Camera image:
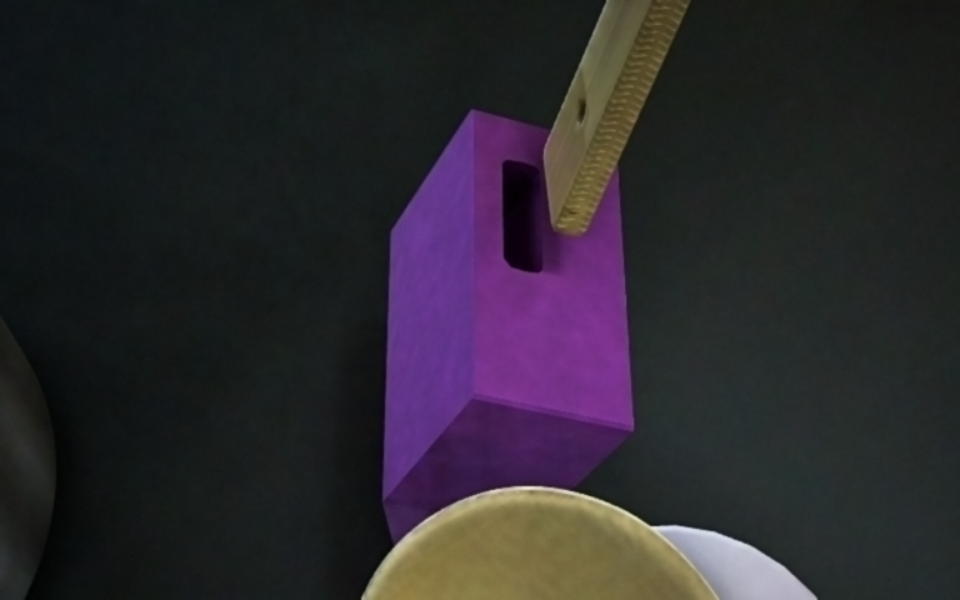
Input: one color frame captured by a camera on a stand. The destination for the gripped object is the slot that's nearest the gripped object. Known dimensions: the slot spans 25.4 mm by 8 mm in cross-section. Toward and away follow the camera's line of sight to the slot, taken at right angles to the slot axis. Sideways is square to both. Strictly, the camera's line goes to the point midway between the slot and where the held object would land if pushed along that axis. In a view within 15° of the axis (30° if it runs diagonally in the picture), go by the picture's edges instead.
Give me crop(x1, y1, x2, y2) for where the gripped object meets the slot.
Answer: crop(400, 0, 790, 390)
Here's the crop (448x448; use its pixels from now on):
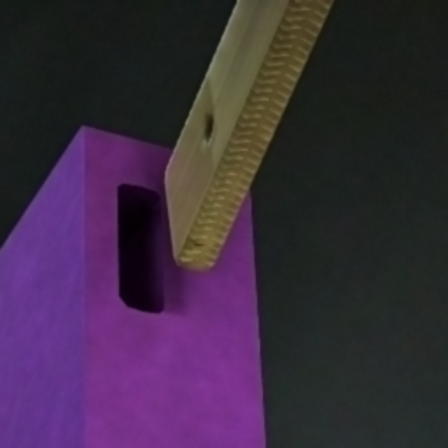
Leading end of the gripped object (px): [184, 227]
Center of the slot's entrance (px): [140, 247]
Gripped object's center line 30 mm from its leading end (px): [250, 86]
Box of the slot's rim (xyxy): [117, 180, 164, 316]
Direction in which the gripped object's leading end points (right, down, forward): [-0.30, 0.67, 0.68]
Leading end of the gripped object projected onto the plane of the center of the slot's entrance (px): [162, 255]
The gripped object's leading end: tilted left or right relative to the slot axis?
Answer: Right
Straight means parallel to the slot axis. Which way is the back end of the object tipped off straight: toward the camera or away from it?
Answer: The back end is tipped away from the camera.
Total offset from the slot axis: 4.0 mm
